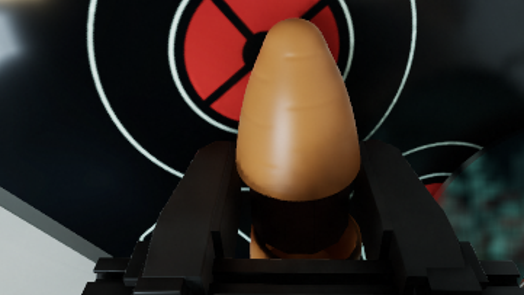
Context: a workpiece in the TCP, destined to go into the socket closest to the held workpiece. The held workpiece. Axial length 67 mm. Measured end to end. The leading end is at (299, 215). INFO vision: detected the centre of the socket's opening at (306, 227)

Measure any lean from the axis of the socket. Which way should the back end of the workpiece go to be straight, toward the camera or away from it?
Away from the camera, by 4.6°.
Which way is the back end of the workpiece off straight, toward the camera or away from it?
Toward the camera, by 4.6°.
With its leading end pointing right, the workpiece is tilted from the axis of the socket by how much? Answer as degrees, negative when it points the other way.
6.4
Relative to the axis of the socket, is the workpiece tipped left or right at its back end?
left
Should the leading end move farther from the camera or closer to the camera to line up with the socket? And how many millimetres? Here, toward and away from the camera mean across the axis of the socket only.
farther, 0.5 mm
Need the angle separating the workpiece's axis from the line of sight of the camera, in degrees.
46.9°
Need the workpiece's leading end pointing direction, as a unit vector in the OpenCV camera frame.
[0.05, 0.93, 0.38]
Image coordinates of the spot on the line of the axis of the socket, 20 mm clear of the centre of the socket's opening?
(313, 176)
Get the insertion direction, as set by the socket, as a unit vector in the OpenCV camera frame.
[-0.08, 0.95, 0.32]
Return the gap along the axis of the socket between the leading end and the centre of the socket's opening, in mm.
4.7 mm
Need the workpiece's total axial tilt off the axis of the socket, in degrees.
7.9°
